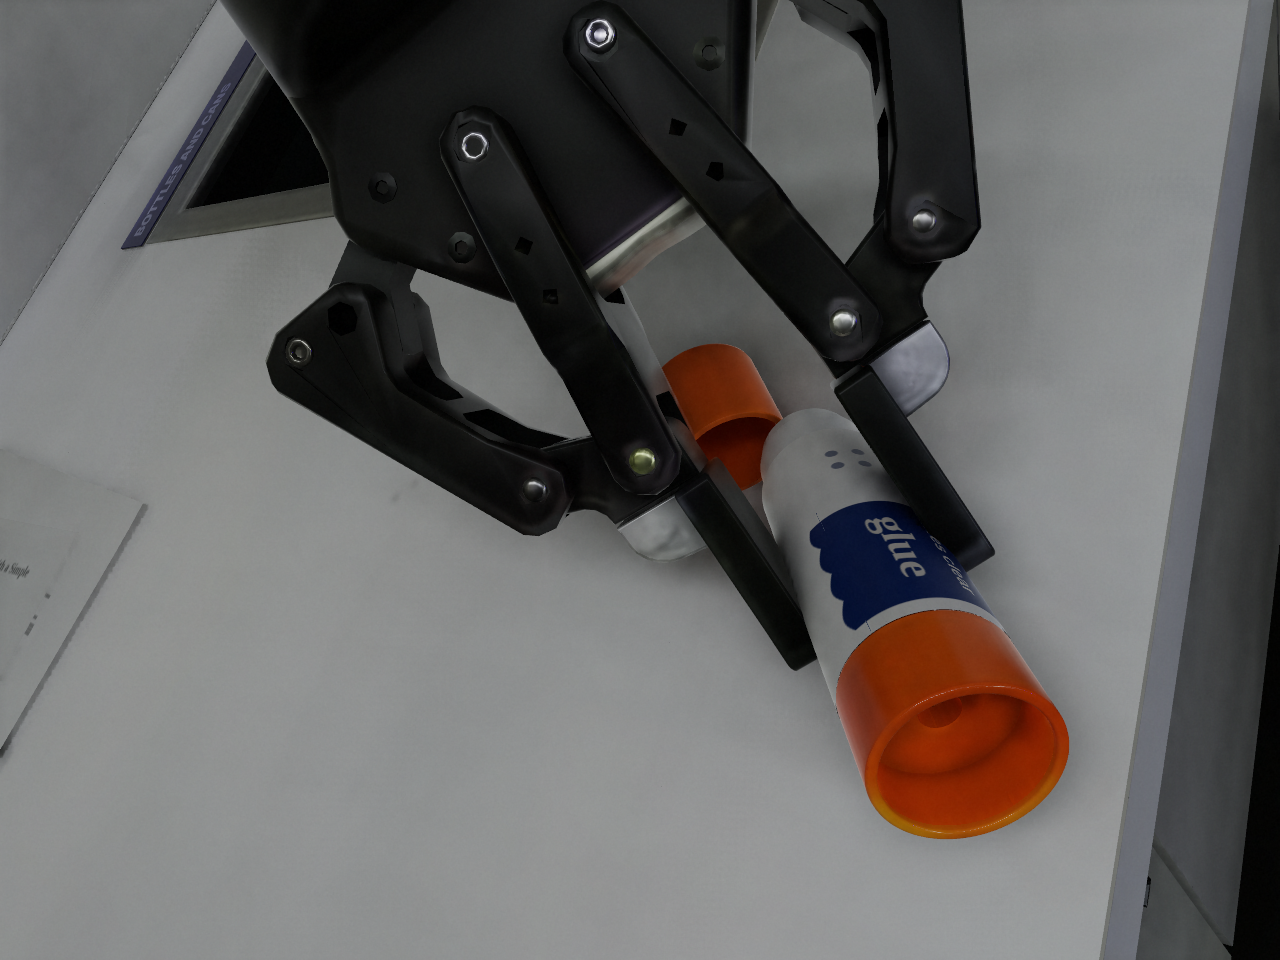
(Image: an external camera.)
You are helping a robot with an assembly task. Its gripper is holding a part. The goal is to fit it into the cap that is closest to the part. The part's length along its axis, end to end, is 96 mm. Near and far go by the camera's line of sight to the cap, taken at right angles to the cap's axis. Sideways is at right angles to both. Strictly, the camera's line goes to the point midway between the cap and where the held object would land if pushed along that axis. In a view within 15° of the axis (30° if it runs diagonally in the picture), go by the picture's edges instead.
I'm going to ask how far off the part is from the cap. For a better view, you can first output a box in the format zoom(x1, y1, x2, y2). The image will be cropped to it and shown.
zoom(540, 220, 1220, 900)
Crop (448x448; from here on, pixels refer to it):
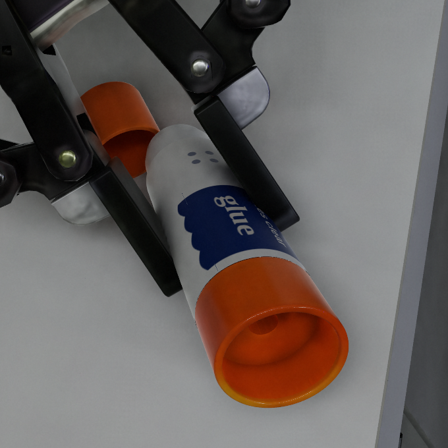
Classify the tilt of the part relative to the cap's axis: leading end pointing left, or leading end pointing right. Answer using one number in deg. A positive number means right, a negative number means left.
2
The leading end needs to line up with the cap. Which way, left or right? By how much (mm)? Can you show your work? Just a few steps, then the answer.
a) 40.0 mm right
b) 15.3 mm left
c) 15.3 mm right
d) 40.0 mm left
Leading end at [177, 153], cap at [127, 155]
Gap along the axis ≈ 6.9 mm
Pushed straight in, it lands at [169, 138]
Its miss has a component of 45.5 px right
Scale that way ≈ 2.97 px/mm
Offset = 45.5 / 2.97 = 15.3 mm
Final answer: b
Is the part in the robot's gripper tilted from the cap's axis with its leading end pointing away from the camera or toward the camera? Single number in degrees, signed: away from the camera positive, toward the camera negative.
25
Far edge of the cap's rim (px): [137, 174]
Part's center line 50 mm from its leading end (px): [218, 234]
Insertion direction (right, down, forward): [-0.27, -0.73, 0.63]
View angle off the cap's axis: 52 degrees
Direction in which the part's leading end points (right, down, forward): [-0.06, -0.45, 0.89]
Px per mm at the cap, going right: 2.9
